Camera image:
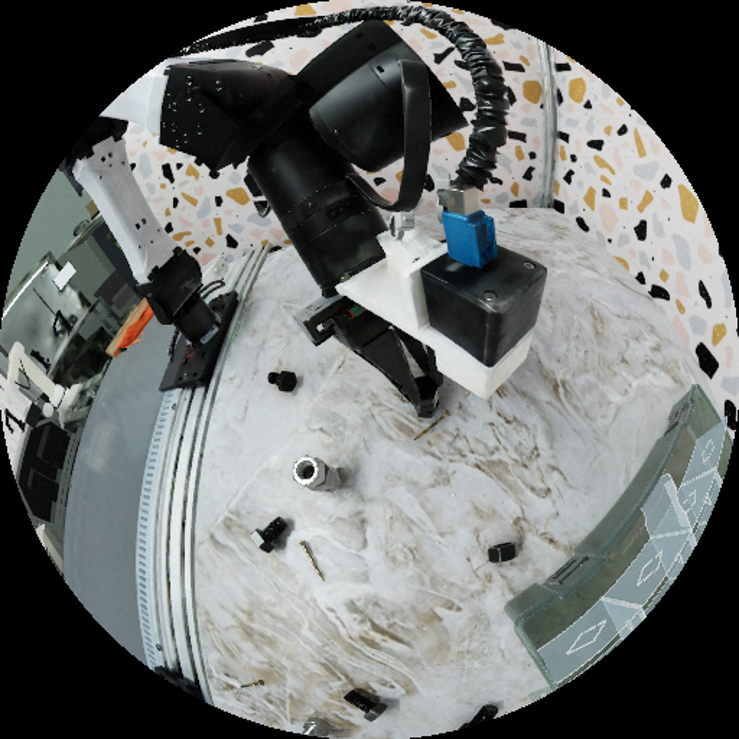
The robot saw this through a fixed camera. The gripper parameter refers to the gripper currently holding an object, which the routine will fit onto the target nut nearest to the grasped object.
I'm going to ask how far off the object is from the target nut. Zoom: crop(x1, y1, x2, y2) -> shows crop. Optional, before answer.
crop(350, 320, 500, 470)
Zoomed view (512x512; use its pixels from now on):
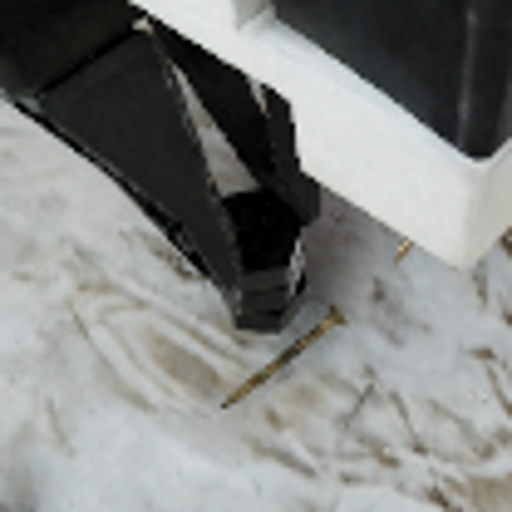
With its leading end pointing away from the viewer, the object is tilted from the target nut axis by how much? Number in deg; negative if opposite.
3
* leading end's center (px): (254, 251)
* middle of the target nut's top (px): (256, 254)
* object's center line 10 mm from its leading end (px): (254, 232)
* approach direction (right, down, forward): [0.21, 0.56, 0.80]
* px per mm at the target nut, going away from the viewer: 3.6
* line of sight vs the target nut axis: 29 degrees
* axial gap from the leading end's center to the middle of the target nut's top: 2.5 mm
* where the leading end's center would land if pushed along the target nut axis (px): (254, 256)
